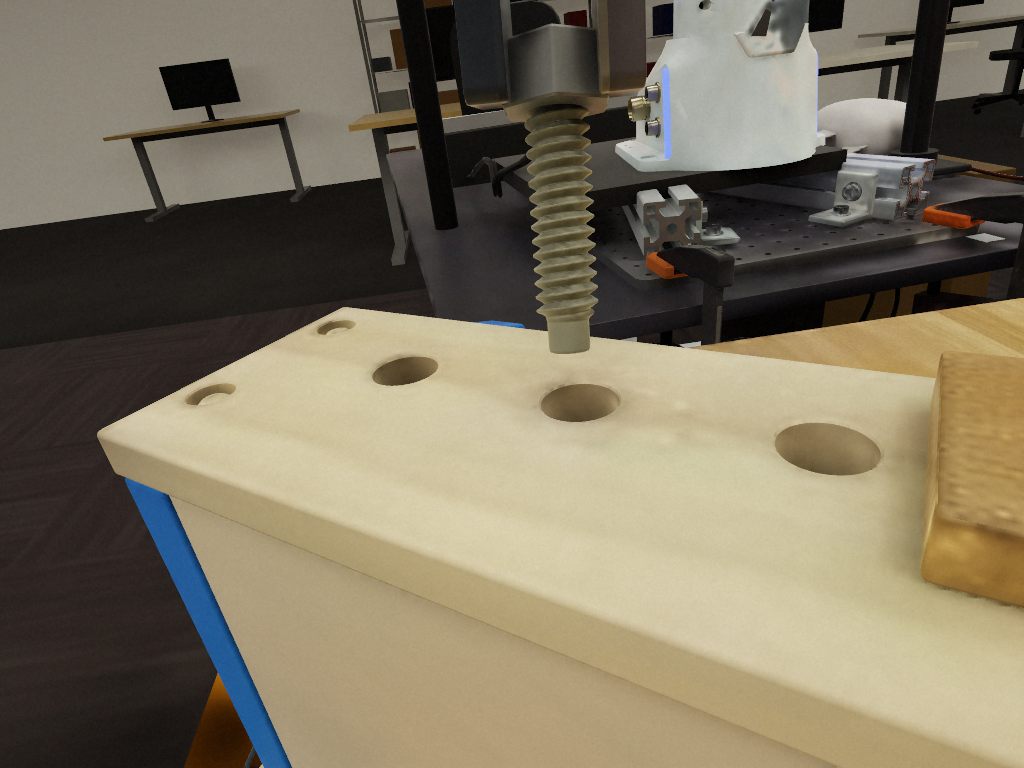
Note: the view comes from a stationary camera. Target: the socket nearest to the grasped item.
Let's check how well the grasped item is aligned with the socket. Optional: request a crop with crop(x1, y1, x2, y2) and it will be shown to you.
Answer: crop(320, 40, 740, 460)
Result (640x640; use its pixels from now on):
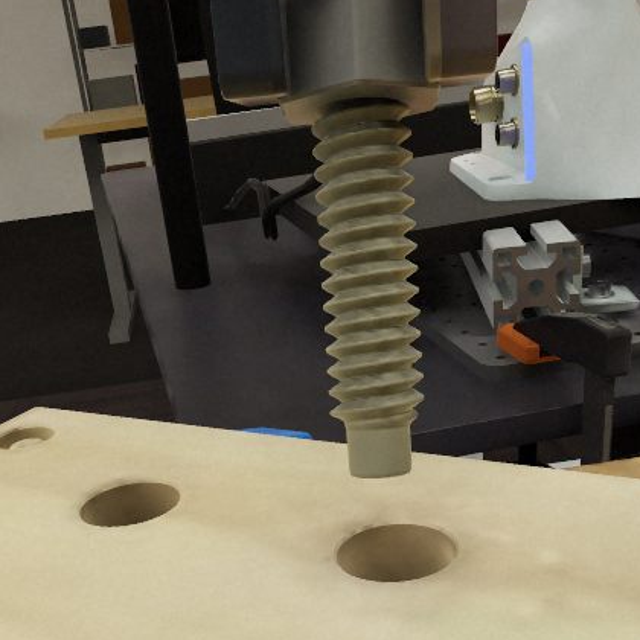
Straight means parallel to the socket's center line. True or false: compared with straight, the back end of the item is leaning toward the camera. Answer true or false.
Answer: false
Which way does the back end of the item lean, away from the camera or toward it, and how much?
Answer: Away from the camera, 17 degrees.
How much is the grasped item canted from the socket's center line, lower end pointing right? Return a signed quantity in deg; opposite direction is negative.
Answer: -1
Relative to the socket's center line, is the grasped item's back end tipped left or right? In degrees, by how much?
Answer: 1° right
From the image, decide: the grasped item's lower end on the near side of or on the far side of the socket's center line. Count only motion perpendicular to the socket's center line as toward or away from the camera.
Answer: Far side
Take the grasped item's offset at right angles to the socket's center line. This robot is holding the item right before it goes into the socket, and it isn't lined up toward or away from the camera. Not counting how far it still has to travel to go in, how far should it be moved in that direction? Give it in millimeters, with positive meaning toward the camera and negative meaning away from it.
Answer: +4.7 mm
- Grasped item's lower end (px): (380, 474)
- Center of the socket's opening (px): (395, 549)
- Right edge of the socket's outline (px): (456, 544)
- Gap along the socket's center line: 7.6 mm
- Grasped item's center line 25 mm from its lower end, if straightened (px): (363, 261)
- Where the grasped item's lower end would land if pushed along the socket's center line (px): (385, 531)
